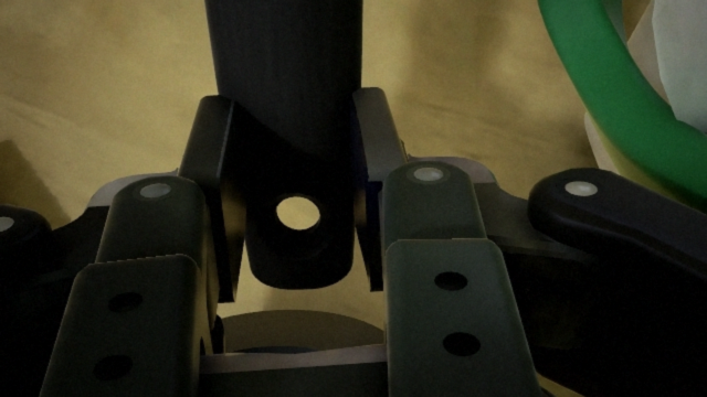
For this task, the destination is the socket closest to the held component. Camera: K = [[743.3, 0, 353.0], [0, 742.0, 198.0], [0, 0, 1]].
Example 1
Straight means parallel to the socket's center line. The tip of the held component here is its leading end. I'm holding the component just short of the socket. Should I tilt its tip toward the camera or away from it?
Toward the camera.
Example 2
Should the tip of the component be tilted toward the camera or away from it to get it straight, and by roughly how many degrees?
Toward the camera, 5°
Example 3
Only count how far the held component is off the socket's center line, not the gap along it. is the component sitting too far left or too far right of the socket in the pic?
too far right
